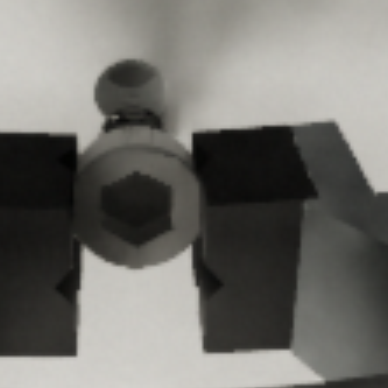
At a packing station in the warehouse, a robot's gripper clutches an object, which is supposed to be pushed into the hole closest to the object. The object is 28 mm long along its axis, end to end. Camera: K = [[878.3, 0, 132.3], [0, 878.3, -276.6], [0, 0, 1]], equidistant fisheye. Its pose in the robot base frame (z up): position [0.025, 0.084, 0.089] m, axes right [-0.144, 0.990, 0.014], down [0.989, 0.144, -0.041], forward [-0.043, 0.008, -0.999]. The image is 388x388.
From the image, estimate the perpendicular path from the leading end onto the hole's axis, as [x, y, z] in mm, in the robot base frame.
[-5.0, -0.9, 0.0]
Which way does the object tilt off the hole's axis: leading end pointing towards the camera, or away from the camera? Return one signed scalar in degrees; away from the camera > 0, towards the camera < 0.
10
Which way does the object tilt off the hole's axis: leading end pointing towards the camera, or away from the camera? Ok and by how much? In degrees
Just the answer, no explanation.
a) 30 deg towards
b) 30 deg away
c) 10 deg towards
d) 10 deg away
d
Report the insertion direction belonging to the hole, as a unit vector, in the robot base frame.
[0.00, 0.00, -1.00]
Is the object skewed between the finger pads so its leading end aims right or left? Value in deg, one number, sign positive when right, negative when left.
0
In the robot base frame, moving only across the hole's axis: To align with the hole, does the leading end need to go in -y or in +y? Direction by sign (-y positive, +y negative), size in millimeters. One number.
1
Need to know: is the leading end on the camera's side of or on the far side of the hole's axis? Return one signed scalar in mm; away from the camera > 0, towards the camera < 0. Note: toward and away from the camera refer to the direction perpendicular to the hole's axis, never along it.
5
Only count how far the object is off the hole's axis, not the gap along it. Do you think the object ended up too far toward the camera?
No
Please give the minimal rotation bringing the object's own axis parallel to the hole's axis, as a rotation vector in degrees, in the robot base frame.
[-1, 10, 0]
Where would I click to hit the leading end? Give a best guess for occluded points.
[132, 136]
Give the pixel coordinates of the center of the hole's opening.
[131, 93]
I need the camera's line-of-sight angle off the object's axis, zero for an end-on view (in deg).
14 deg
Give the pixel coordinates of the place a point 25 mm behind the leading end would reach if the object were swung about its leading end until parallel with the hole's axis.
[136, 238]
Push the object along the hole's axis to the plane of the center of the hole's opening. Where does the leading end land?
[132, 129]
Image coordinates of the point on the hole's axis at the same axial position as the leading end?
[131, 100]
